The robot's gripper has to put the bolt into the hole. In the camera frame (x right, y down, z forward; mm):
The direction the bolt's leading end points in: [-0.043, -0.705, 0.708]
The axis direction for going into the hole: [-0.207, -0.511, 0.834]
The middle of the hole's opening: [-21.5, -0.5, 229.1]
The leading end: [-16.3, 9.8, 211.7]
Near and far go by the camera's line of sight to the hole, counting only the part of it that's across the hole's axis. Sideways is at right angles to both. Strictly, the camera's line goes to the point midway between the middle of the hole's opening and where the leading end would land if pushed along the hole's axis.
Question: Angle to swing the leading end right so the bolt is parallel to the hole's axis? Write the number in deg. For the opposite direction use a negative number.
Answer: -11
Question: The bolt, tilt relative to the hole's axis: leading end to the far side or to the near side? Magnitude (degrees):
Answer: 12 degrees to the near side
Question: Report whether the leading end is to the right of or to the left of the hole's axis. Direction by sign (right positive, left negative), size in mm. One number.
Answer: 1
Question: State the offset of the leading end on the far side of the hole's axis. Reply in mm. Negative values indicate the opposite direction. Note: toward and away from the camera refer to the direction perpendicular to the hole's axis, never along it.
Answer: 0
